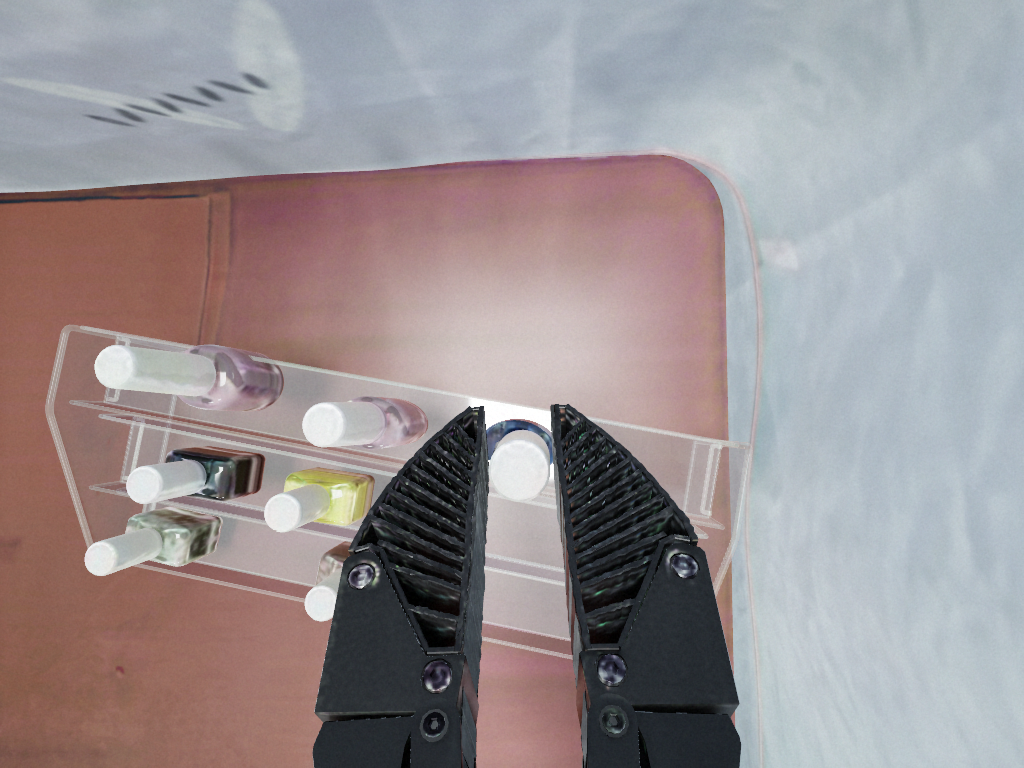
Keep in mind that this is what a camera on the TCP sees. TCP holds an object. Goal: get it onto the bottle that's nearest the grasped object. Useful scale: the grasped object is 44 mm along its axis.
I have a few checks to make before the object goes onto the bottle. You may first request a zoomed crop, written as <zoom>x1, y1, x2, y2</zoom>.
<zoom>460, 420, 570, 530</zoom>
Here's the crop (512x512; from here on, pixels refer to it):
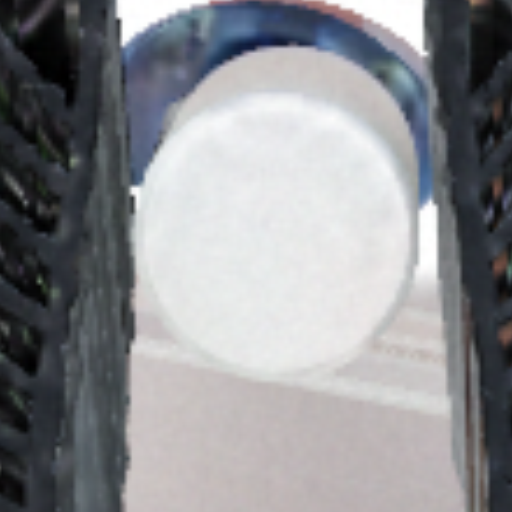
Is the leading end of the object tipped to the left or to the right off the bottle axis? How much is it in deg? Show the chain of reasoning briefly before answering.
Leading end at (290, 172)
30 mm back along its center line: (281, 212)
If it were straight, that would be at (266, 214)
The difference has a component of 14.8 px to the right
At about 17.59 px/mm, that's 14.8 / 17.59 = 0.8 mm
Its tail end leans asin(0.8 / 30) = 2° that way, so its leading end points to the left
Final answer: Left, 2 deg
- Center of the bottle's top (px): (239, 165)
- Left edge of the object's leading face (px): (164, 172)
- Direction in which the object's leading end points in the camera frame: [0.04, 0.06, 1.00]
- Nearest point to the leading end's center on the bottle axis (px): (234, 171)
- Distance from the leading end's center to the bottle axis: 3.9 mm
